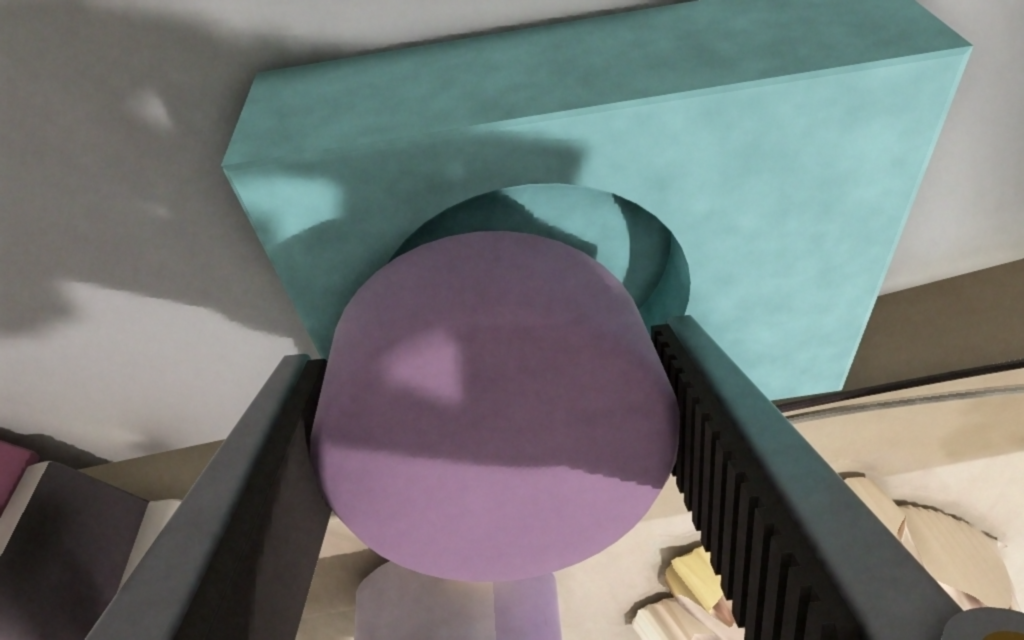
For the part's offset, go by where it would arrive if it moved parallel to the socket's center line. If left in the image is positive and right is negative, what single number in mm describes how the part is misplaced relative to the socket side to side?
+9 mm
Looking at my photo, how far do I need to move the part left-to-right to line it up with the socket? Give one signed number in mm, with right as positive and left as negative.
+9 mm
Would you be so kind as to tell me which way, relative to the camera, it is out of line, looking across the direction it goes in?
Away from the camera
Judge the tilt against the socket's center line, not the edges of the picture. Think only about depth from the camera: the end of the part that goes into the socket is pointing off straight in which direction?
Away from the camera
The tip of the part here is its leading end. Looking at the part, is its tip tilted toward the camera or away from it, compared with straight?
away
